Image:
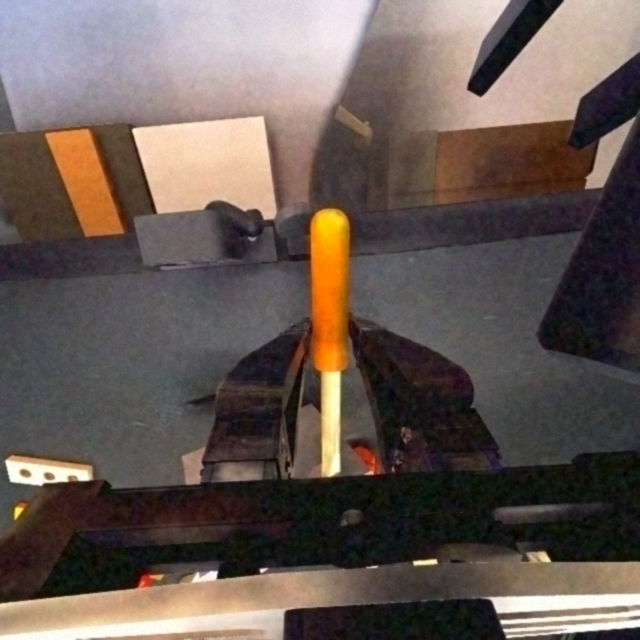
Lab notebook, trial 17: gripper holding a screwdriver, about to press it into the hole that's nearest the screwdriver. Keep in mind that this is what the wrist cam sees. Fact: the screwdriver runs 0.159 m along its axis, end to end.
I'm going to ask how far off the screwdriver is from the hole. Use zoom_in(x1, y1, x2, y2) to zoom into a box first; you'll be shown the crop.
zoom_in(300, 410, 400, 510)
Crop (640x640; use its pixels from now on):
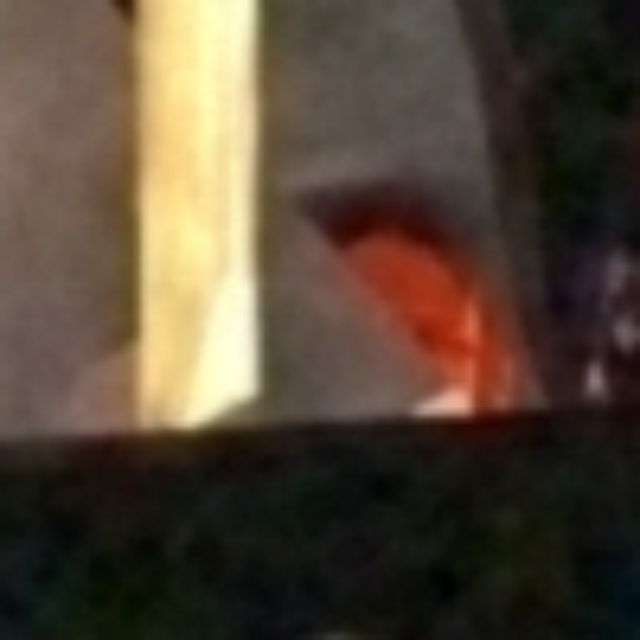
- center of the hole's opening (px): [146, 393]
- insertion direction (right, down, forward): [0.02, 0.93, 0.36]
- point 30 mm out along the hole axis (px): [141, 167]
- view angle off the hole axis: 39°
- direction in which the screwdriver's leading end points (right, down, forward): [0.01, 0.97, 0.25]
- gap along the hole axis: 1.1 mm
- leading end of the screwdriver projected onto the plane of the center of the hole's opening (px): [199, 420]
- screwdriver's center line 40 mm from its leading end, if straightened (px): [197, 99]
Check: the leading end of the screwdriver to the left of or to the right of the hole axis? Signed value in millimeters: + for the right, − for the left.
+5.3
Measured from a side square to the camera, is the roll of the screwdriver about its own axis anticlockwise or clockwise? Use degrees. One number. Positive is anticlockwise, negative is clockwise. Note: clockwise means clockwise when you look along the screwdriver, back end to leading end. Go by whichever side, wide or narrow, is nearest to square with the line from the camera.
+33
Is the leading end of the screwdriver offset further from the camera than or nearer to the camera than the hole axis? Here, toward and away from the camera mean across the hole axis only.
nearer
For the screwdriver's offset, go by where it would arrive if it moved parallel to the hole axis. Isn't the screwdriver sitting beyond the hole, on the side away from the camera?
No
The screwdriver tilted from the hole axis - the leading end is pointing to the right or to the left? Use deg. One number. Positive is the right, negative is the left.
0
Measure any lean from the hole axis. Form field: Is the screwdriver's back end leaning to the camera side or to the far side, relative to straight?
The back end leans 7° to the far side.
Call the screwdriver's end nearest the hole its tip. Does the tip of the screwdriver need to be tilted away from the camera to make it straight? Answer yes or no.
yes
